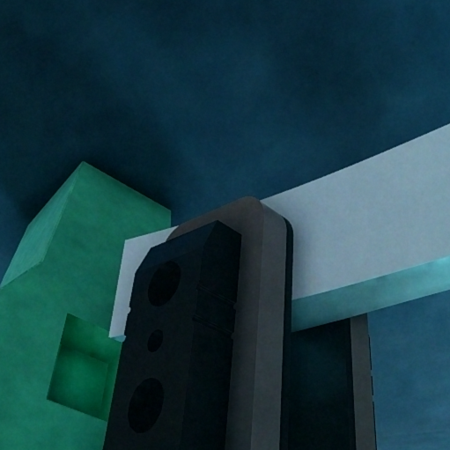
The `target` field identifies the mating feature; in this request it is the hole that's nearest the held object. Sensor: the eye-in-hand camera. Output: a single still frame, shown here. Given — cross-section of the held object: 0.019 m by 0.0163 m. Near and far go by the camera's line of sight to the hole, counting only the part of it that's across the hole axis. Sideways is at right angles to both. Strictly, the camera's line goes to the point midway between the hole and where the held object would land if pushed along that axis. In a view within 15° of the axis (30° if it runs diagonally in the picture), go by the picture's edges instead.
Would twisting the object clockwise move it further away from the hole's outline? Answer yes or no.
No
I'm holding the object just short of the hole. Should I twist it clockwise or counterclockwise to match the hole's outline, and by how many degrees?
Clockwise, 8 degrees.
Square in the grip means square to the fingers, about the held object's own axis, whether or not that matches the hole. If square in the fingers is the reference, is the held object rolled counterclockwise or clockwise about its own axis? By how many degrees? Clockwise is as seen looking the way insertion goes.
0°
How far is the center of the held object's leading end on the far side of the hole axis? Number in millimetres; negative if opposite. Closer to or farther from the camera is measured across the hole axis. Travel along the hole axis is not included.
-0.8
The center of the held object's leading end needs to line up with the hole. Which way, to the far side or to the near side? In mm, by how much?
far side, 0.8 mm
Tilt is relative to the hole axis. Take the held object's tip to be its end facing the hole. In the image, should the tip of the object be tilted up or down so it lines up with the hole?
down
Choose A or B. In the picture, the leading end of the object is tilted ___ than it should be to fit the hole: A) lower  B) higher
B
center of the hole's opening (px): (94, 368)
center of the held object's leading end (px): (151, 301)
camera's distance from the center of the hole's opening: 13.6 cm
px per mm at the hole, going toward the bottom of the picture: 4.8
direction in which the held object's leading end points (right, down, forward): [-0.73, 0.34, 0.60]
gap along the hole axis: 25.4 mm
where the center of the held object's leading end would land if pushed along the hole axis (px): (82, 358)
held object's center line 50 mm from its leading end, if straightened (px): (349, 136)
